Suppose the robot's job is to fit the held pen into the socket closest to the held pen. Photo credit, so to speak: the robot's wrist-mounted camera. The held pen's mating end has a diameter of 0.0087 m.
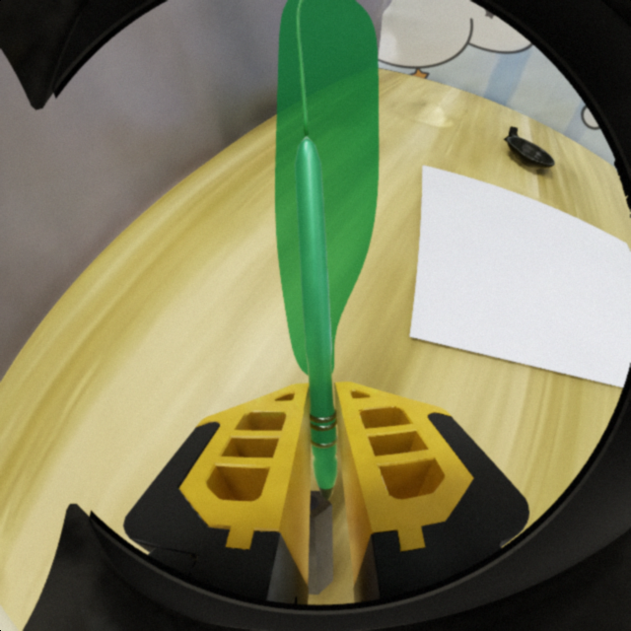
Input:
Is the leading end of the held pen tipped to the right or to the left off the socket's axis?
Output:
right
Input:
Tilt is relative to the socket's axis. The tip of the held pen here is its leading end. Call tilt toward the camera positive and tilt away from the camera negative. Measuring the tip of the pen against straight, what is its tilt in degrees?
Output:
-11.5°
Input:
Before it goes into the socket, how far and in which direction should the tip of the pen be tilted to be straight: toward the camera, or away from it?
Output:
11.5° toward the camera
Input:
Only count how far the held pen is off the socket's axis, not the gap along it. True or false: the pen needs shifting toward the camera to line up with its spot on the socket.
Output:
False
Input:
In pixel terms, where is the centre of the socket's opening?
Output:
(303, 502)
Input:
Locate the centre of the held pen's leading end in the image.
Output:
(327, 499)
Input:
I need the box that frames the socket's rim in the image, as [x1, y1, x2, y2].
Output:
[288, 494, 319, 511]
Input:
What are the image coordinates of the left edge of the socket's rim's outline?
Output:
(288, 503)
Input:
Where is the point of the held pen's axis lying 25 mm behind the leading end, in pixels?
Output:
(324, 450)
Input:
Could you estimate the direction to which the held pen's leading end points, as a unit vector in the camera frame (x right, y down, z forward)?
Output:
[0.06, 0.98, 0.21]
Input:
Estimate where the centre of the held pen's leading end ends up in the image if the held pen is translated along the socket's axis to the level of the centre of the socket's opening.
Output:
(327, 505)
